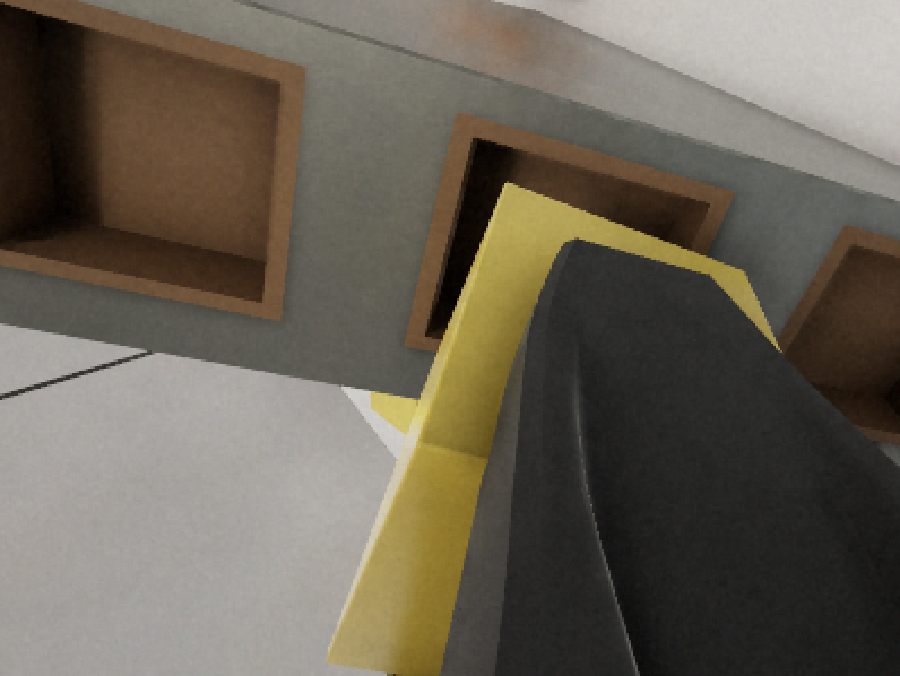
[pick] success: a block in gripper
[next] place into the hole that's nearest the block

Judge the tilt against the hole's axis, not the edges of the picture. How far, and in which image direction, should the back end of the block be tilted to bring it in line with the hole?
3° to the right

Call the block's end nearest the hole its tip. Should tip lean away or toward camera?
away

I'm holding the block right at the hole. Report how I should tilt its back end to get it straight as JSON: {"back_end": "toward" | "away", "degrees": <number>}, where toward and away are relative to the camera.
{"back_end": "toward", "degrees": 4}

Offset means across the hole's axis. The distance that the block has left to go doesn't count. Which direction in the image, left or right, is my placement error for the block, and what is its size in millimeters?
Right, 3 mm

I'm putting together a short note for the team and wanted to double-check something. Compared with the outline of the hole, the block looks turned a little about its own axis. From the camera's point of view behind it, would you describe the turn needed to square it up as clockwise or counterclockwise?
Counterclockwise

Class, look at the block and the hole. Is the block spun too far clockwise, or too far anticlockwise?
clockwise

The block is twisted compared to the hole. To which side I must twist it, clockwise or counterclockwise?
Counterclockwise
